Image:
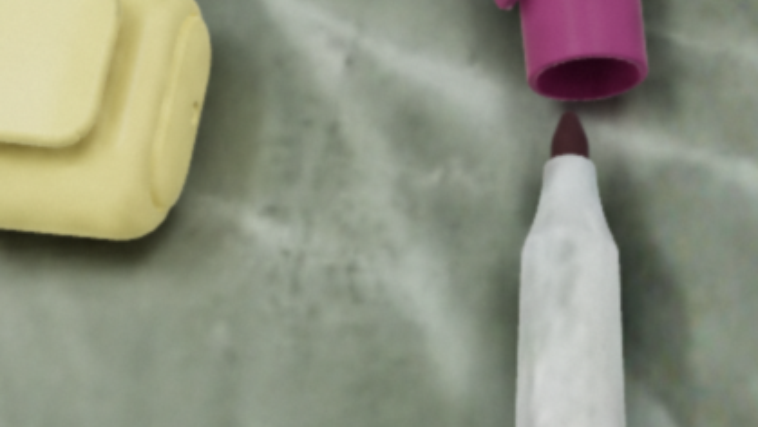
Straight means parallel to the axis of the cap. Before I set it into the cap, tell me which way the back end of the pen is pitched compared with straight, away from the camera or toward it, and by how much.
Toward the camera by 13.6°
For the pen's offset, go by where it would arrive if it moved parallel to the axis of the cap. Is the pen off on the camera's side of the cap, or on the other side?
the camera's side
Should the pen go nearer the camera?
No
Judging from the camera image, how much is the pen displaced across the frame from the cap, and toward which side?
1.9 mm toward the left
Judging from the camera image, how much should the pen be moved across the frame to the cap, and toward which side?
1.9 mm toward the right
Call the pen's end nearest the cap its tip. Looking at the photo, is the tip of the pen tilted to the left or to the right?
To the right.
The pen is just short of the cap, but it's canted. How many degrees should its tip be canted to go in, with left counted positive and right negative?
+4.5°
